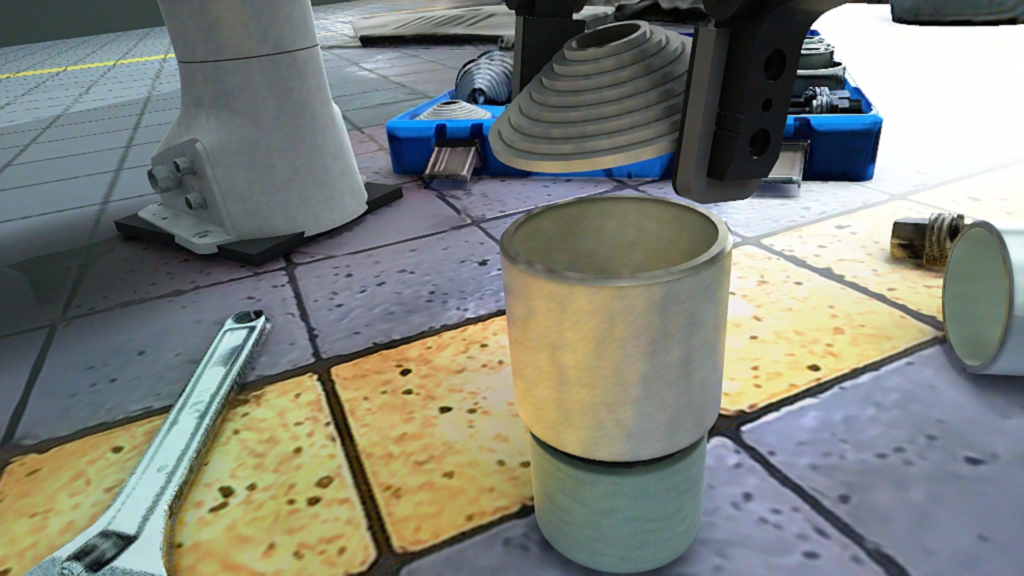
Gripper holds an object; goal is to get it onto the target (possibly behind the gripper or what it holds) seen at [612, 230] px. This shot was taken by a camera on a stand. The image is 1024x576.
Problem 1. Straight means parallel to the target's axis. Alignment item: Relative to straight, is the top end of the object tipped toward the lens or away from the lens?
The top end is tipped 8° toward the lens.
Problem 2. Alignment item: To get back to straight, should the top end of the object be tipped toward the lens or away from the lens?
The top end should be tipped 8° away from the lens.
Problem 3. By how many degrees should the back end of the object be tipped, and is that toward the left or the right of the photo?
10°, toward the right.
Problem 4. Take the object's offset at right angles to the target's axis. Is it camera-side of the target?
No.
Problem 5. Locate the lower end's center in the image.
(620, 111)
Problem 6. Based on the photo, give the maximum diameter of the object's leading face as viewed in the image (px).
277 px
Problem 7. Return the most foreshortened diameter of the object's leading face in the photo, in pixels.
94 px
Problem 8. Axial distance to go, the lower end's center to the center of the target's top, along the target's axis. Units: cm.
3.49 cm
